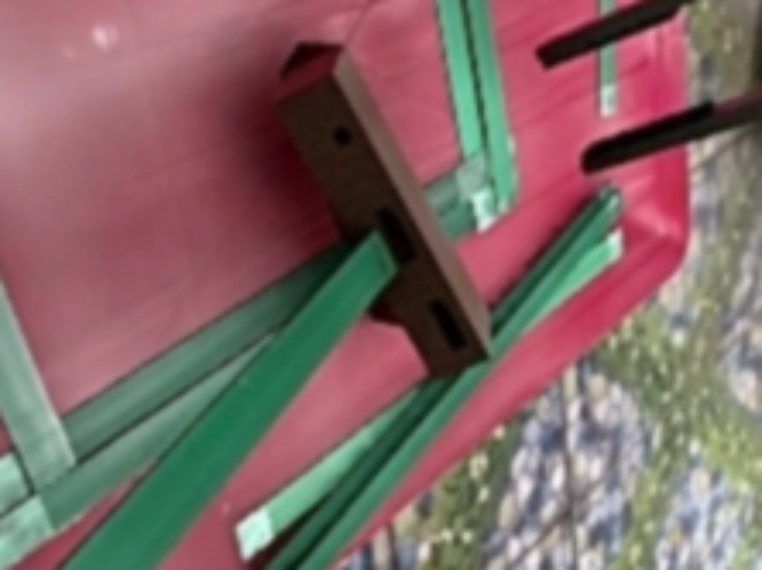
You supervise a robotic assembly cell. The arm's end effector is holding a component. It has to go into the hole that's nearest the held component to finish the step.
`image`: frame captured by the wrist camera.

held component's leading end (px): (386, 250)
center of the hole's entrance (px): (397, 234)
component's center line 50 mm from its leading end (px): (334, 309)
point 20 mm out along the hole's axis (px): (394, 259)
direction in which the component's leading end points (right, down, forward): [0.26, -0.40, 0.88]
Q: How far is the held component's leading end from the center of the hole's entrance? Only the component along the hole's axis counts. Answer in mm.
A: Can't tell exactly from this far: probably 0 to 20 mm. A closer look would settle it.
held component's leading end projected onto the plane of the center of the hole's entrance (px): (386, 247)
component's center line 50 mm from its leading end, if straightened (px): (375, 320)
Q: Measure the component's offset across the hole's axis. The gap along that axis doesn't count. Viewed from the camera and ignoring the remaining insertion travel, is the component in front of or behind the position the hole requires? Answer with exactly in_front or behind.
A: behind
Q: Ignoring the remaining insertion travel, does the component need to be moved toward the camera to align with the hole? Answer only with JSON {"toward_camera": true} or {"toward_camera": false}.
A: {"toward_camera": true}
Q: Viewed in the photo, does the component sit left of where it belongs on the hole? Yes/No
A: Yes
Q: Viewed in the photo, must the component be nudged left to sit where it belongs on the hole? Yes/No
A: No
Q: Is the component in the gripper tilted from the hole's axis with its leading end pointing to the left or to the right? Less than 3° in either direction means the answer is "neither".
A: right
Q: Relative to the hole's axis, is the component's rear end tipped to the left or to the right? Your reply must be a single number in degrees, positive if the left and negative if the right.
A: 14
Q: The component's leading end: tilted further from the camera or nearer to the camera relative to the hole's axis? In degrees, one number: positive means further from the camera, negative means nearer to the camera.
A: 1
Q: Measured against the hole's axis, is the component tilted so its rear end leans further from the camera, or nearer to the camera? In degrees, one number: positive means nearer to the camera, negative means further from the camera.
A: 1
